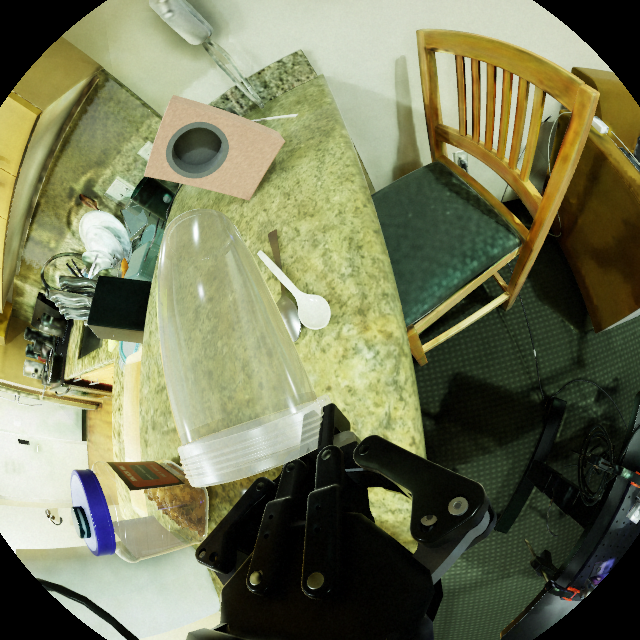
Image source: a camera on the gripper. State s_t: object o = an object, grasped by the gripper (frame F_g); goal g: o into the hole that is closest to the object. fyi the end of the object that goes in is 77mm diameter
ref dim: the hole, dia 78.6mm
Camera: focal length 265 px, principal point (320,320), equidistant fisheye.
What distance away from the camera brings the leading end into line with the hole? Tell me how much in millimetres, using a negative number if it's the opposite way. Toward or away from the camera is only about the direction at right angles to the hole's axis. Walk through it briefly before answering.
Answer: Leading end at (198,235), hole at (197,151)
Gap along the axis ≈ 216.5 mm
Pushed straight in, it lands at (197,148)
Its miss has a component of 2.4 px closer to the camera
Scale that way ≈ 0.58 px/mm
Offset = 2.4 / 0.58 = 4.1 mm
Answer: 4.1
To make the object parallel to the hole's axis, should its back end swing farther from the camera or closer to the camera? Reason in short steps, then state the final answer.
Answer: If it were straight, the object would be seen about 39° from end-on
It's seen about 45° from end-on
Its back end leans 45 - 39 = 6° farther from the camera, so its leading end points closer to the camera
Answer: Closer
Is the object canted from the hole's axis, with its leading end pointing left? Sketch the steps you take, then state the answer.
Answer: Leading end at (198,235)
50 mm back along its center line: (207,279)
If it were straight, that would be at (201,276)
The difference has a component of 5.3 px right
At about 1.25 px/mm, that's 5.3 / 1.25 = 4.2 mm
Its back end leans asin(4.2 / 50) = 5° that way, so its leading end points left
Answer: Yes
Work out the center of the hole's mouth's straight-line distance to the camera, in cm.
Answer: 44.0 cm
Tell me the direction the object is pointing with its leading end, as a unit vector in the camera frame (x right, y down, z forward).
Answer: [-0.39, -0.86, 0.32]
